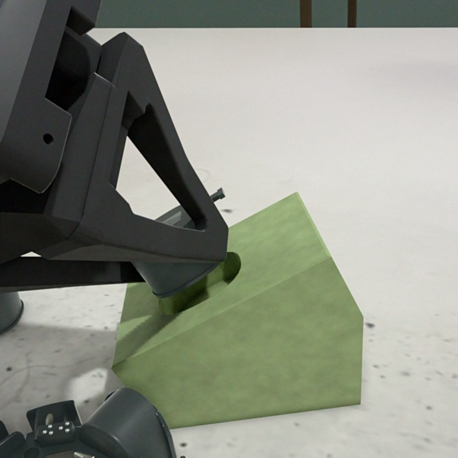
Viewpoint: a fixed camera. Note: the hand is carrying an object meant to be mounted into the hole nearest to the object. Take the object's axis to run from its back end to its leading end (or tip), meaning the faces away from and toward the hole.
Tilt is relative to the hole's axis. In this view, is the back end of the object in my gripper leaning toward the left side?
Yes
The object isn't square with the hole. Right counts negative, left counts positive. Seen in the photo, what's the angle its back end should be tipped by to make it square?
-2°
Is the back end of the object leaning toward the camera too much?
No
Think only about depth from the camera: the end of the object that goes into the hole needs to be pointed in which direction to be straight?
Away from the camera
